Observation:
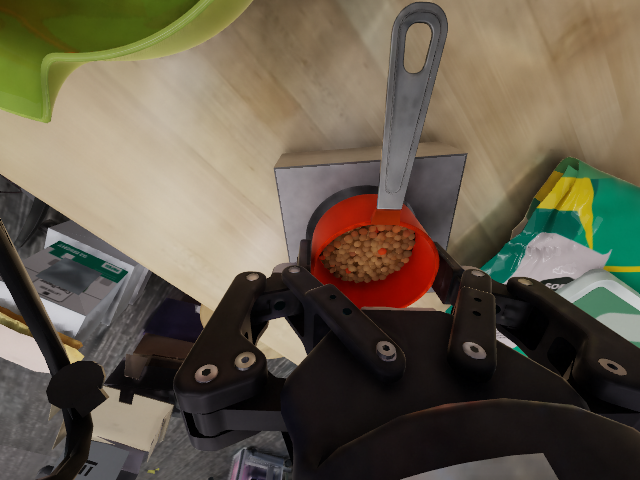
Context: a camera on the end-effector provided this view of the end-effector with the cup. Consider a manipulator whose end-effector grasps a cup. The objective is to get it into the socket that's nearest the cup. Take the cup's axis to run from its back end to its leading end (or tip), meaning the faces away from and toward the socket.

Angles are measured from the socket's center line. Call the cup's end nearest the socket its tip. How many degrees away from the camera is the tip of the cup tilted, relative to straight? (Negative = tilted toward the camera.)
-4°

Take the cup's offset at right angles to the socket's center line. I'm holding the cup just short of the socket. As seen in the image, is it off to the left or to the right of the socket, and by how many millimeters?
To the right, 1.8 mm

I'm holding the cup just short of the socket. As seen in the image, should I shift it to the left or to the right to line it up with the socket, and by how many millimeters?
To the left, 1.8 mm
